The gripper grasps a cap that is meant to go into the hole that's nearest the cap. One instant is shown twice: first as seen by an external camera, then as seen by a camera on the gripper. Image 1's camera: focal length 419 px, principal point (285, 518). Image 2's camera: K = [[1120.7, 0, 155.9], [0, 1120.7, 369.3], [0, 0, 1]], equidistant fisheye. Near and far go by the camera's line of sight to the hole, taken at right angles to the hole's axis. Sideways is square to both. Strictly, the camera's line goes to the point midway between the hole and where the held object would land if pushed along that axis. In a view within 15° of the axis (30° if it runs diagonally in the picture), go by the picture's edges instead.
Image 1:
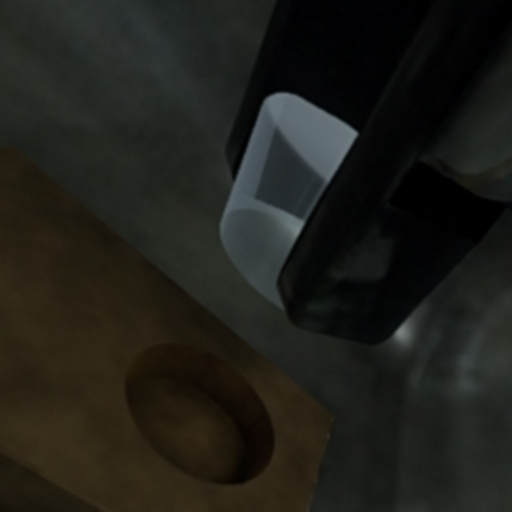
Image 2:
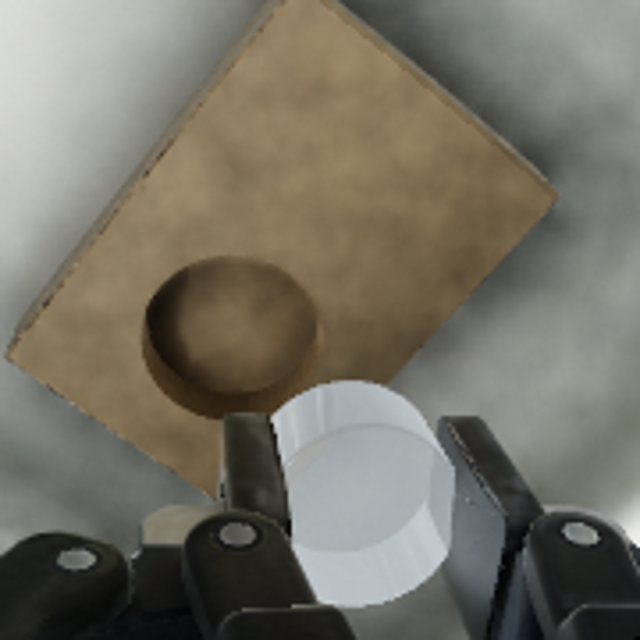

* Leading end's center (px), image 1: (296, 267)
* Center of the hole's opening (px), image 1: (207, 411)
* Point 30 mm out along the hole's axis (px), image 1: (306, 288)
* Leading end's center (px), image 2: (344, 469)
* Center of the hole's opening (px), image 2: (231, 341)
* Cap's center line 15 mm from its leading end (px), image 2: (360, 511)
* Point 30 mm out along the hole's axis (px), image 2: (230, 427)
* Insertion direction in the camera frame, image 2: [0.07, -0.44, 0.90]
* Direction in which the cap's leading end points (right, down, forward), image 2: [0.00, -0.32, 0.95]
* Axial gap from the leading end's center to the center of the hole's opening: 21.9 mm
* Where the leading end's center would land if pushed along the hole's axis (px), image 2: (334, 404)
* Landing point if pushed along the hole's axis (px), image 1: (236, 348)
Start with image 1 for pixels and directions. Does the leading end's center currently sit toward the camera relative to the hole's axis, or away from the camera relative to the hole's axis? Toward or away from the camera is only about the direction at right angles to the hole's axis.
Away
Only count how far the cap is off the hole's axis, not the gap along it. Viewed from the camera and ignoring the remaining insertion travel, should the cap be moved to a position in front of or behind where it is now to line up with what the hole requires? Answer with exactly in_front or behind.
in_front
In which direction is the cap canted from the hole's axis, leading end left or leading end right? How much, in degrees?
Right, 8.1 deg
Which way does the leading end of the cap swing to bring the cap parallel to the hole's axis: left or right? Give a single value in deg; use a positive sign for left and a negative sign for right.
+8.1
